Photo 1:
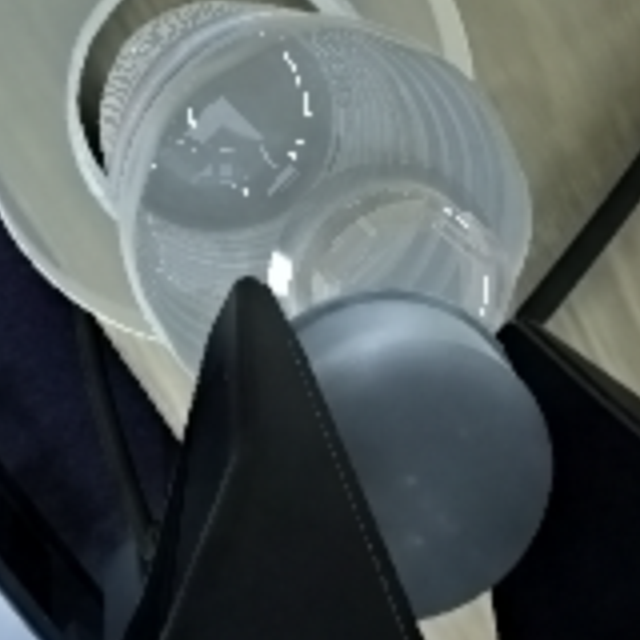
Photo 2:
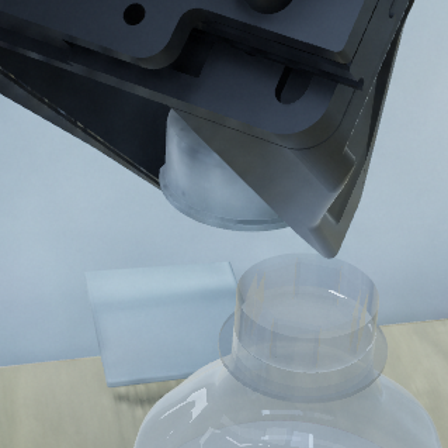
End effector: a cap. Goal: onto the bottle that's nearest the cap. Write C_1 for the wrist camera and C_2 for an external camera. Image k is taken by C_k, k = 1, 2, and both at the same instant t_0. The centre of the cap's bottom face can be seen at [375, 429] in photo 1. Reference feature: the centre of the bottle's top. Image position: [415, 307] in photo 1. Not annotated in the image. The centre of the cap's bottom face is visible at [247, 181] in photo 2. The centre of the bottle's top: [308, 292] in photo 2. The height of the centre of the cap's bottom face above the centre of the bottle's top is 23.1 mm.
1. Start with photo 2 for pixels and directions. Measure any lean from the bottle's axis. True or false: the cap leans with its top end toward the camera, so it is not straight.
True

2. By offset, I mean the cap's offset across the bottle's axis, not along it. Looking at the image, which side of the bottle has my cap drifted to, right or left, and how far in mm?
Left, 12 mm

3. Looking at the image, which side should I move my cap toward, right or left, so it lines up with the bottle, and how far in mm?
Right, 12 mm

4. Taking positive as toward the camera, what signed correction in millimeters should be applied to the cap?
-2 mm

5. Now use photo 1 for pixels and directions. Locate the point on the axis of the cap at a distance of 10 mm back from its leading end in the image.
[404, 478]

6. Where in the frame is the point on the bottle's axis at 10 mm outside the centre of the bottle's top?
[441, 333]

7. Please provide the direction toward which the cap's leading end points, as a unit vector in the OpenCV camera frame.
[-0.18, -0.19, 0.97]

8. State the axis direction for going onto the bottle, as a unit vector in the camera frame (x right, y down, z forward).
[-0.18, -0.16, 0.97]

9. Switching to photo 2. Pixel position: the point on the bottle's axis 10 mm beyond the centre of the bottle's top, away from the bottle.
[312, 245]

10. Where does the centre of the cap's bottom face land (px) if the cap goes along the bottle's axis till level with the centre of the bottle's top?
[241, 294]

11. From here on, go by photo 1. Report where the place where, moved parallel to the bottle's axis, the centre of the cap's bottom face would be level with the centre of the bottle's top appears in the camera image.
[324, 352]
